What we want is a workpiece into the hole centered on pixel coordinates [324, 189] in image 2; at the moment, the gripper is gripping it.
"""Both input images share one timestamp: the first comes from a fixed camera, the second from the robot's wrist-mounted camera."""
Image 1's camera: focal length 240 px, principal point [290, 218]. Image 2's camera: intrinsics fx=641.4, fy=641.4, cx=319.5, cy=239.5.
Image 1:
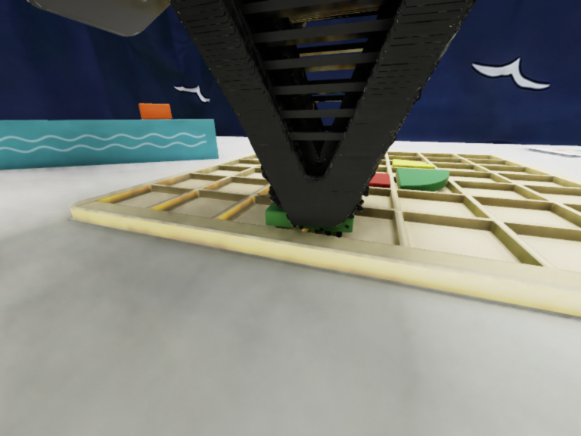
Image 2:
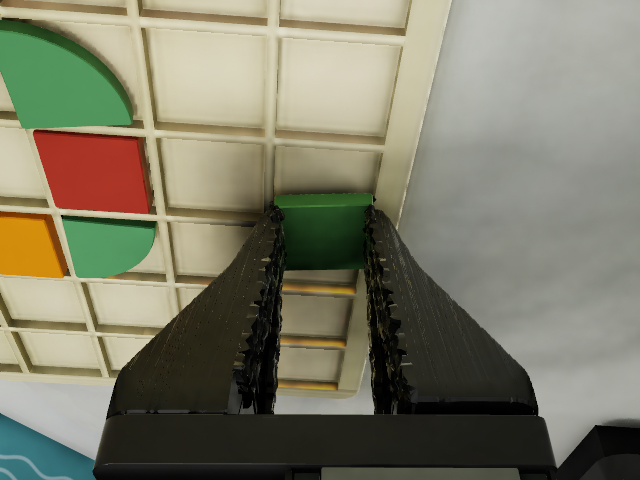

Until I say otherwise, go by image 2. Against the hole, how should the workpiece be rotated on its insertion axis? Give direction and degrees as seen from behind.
Clockwise 6°
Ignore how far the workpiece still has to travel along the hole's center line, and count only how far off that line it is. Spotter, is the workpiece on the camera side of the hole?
No
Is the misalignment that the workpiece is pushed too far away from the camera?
Yes
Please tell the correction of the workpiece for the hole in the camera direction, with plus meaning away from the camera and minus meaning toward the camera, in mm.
-12.9 mm
